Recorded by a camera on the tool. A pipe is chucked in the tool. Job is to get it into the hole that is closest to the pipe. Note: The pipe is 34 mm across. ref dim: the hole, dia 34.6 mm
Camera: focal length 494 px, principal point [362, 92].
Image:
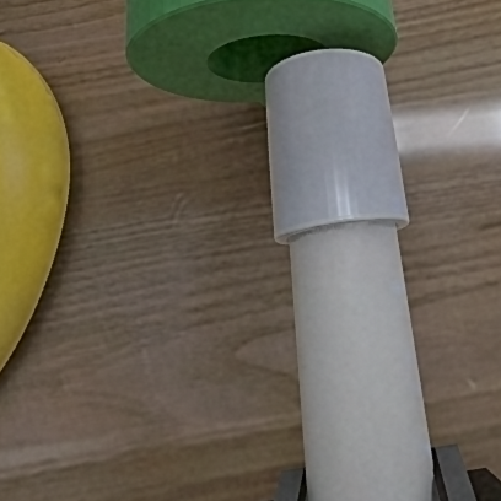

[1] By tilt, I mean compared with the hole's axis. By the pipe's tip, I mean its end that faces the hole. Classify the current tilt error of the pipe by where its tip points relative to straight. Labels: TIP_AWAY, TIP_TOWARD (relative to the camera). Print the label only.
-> TIP_AWAY

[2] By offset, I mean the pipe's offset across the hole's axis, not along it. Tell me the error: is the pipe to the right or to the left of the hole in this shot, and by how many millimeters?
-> To the right, 15.2 millimeters

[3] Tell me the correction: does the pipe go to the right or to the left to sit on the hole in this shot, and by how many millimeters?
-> To the left, 15.2 millimeters
